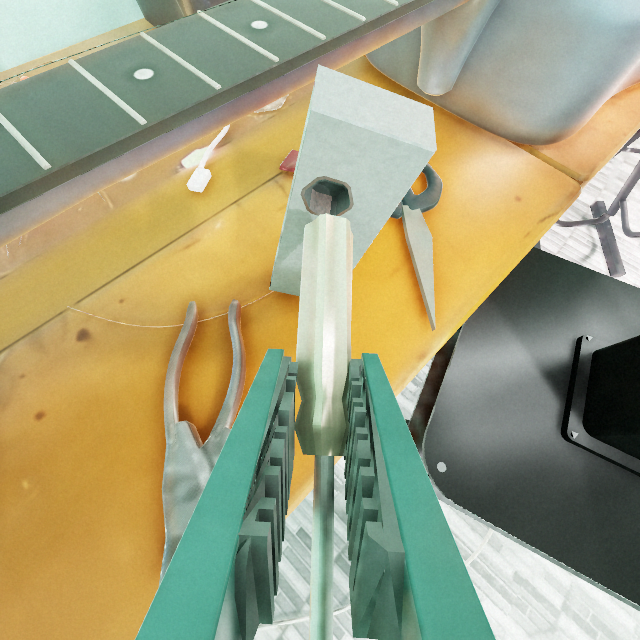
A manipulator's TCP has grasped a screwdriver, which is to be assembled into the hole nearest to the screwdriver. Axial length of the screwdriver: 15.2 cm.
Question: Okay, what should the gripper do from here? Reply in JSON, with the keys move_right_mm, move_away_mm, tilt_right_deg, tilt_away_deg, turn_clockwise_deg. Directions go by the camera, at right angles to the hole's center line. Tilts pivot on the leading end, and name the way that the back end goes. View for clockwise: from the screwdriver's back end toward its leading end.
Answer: {"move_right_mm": -1.5, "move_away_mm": 8.0, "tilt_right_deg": -3, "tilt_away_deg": 1, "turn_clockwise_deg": 0}
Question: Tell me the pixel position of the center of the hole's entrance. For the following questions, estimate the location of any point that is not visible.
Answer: (327, 199)
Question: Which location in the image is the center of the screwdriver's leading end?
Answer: (329, 224)
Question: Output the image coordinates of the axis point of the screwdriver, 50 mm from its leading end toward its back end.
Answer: (325, 377)
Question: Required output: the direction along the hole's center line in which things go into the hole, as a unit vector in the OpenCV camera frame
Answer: [0.09, -0.91, 0.40]
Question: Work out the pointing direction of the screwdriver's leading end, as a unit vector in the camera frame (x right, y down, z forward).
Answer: [0.03, -0.91, 0.41]
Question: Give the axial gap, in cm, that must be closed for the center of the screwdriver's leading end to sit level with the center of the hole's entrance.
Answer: 1.9 cm
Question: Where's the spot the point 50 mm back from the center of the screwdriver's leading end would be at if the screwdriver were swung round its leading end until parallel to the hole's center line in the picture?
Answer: (313, 377)
